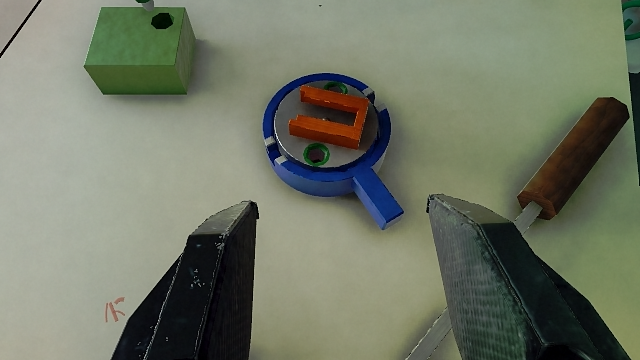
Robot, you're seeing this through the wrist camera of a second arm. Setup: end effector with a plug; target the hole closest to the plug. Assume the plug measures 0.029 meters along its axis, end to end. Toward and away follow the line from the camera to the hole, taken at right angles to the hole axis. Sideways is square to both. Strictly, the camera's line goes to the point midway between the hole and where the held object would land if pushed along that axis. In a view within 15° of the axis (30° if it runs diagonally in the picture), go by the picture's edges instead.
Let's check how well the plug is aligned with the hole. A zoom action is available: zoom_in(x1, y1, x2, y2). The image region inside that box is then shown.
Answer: zoom_in(100, 0, 200, 100)
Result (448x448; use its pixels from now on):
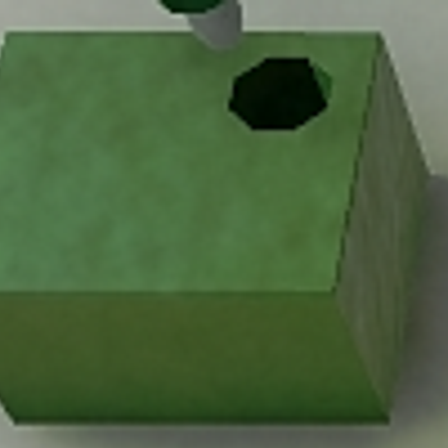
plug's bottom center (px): [225, 38]
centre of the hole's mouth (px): [280, 93]
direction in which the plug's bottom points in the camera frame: [0.03, 0.41, 0.91]
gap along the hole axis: 11 mm
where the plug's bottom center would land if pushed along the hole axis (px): [254, 105]
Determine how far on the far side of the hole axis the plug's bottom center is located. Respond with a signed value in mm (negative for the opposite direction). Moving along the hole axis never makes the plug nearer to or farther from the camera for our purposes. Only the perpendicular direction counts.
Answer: -1
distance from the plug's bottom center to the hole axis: 4 mm
